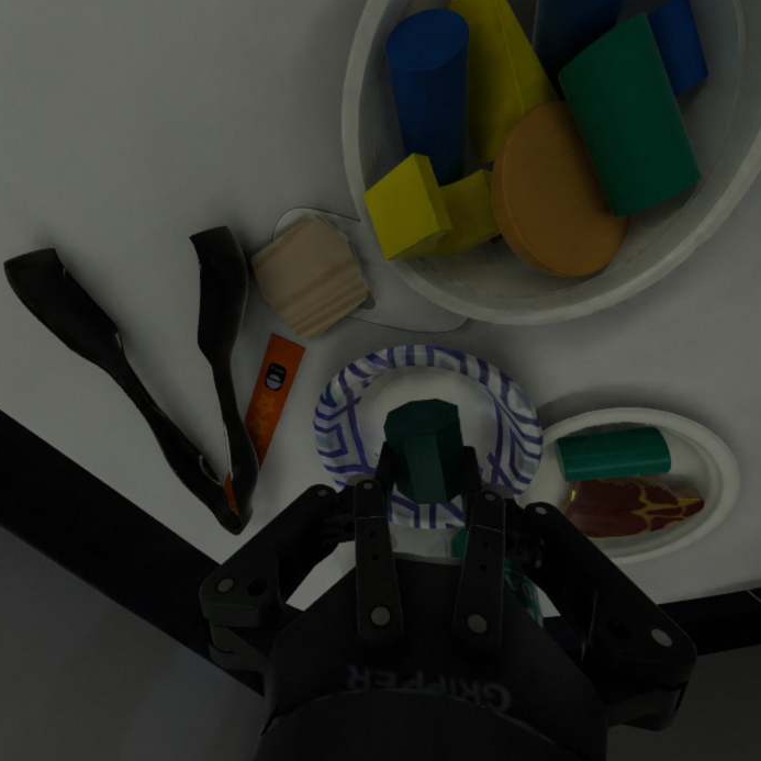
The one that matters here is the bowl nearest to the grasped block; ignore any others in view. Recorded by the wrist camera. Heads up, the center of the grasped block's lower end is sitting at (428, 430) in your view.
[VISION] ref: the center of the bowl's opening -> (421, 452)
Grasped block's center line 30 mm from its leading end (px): (426, 460)
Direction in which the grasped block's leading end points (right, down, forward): [0.16, -0.31, 0.94]
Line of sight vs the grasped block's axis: 30 degrees
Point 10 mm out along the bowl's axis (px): (420, 463)
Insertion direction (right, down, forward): [0.16, -0.44, 0.88]
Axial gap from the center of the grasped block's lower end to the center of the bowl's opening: 14.6 mm
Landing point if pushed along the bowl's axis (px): (429, 415)

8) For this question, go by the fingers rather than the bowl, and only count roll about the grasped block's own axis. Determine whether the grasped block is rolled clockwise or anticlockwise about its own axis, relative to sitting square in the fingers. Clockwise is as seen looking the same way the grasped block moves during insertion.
Anticlockwise

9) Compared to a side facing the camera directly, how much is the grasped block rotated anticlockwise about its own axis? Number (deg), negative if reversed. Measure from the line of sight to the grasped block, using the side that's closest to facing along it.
13

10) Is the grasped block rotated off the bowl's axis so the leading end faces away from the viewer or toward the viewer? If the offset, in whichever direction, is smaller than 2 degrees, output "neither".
Away

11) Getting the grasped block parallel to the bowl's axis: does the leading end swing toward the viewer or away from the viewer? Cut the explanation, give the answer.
Toward

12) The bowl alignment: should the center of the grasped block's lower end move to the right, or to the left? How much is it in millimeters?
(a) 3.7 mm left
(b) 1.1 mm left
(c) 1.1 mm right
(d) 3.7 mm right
a

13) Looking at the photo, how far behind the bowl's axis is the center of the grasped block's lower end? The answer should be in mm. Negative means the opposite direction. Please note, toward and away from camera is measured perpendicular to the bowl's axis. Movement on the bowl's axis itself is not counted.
-30.5

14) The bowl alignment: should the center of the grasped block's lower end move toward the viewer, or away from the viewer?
Away
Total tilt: 8 degrees
